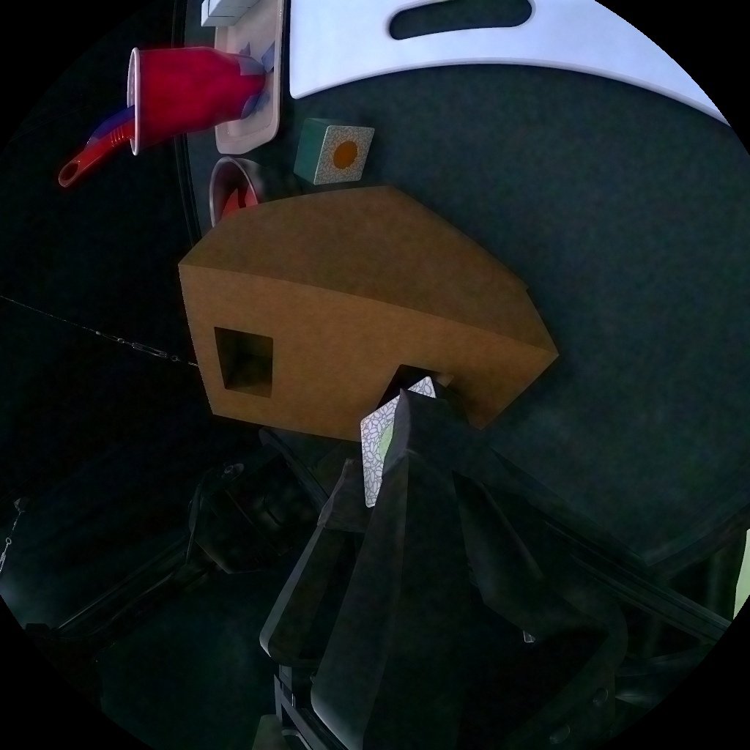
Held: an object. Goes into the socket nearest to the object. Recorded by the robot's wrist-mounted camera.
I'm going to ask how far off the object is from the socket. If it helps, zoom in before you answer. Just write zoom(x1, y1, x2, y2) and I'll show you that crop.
zoom(360, 310, 510, 460)
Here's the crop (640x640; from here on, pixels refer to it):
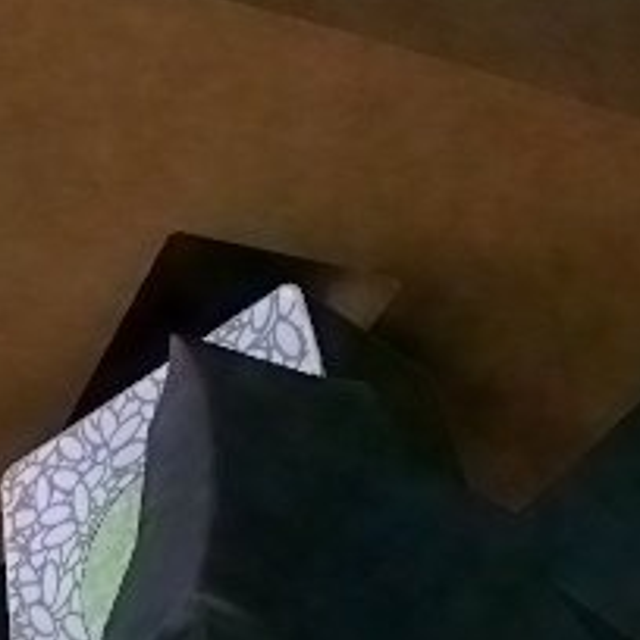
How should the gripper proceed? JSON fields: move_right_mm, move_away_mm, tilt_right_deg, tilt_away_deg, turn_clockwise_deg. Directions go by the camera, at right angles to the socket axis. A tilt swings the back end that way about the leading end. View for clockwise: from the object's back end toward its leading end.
{"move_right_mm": 0.2, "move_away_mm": 0.1, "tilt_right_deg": -6, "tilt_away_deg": 2, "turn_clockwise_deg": -28}
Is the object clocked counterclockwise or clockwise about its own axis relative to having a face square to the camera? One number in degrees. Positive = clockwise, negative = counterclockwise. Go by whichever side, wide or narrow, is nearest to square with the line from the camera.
-35
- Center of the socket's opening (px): (212, 376)
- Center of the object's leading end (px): (212, 421)
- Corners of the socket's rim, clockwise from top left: (171, 229), (407, 280), (242, 487), (47, 456)
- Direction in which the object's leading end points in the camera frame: [-0.08, -0.75, 0.66]
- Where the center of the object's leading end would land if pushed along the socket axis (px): (209, 376)
